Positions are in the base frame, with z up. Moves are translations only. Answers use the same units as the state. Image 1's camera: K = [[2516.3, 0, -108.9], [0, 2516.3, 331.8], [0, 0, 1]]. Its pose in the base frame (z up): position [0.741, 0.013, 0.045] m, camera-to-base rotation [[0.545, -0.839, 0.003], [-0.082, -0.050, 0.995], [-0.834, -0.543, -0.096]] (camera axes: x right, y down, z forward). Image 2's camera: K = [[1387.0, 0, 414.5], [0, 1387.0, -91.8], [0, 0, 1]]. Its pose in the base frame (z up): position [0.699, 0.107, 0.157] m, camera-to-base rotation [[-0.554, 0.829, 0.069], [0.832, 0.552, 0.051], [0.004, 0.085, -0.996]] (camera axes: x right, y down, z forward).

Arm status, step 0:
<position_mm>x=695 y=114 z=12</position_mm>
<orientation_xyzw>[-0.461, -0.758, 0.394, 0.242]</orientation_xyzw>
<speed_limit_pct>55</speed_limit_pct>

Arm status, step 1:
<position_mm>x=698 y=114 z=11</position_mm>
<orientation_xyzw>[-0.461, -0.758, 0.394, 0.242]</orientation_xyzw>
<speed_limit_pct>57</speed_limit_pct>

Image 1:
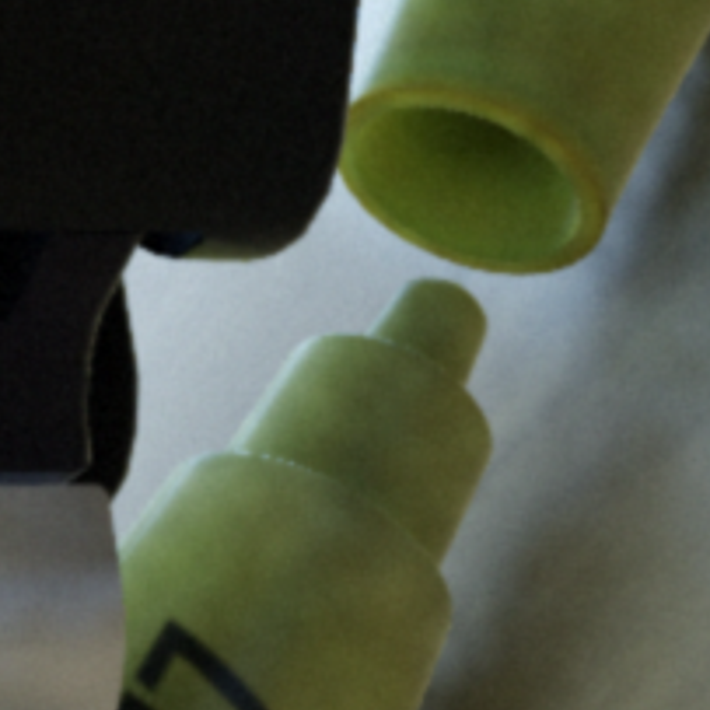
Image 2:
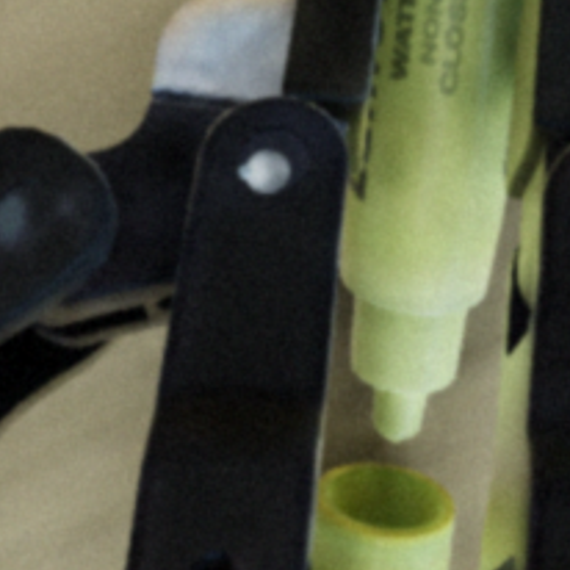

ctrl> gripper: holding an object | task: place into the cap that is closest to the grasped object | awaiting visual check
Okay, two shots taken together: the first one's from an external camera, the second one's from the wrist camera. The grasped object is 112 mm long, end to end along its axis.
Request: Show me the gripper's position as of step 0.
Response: x=695 y=114 z=12
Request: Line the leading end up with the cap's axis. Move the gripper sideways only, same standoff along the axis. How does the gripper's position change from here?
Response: x=0 y=0 z=2
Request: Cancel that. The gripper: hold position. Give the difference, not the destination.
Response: x=0 y=0 z=0
